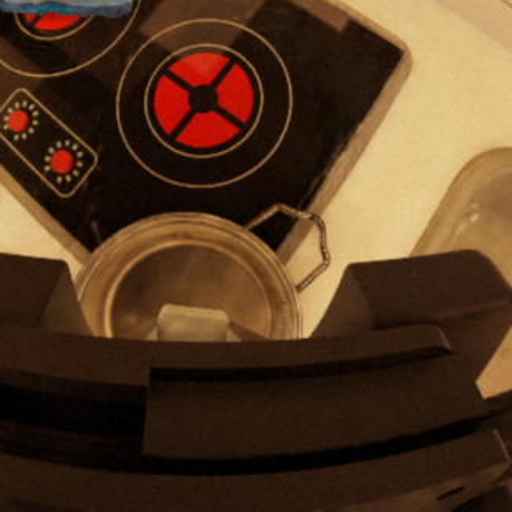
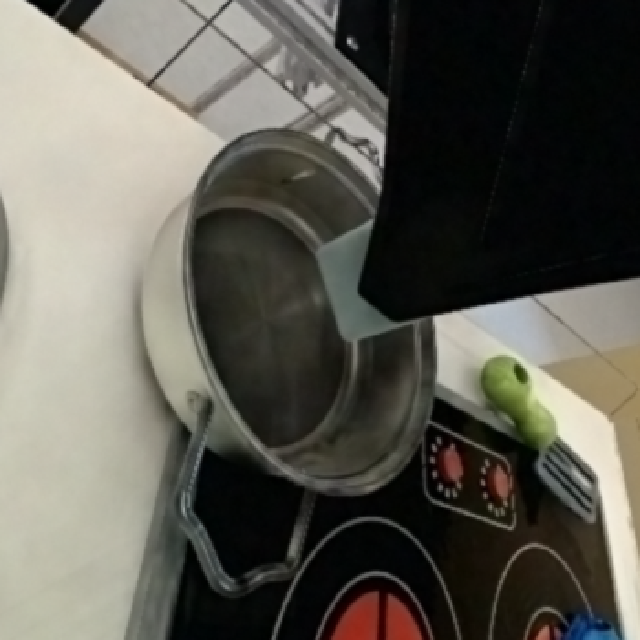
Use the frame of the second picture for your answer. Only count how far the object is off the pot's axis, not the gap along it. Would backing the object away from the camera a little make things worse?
No
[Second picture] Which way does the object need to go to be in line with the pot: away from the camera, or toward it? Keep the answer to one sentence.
It needs to go away from the camera.
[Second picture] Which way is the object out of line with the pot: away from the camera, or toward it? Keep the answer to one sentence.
It is out of line toward the camera.
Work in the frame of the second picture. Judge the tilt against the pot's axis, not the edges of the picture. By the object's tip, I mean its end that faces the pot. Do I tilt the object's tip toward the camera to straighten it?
Yes.
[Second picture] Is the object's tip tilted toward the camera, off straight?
No.
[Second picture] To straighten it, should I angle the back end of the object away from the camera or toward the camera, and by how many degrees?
Away from the camera, 7 degrees
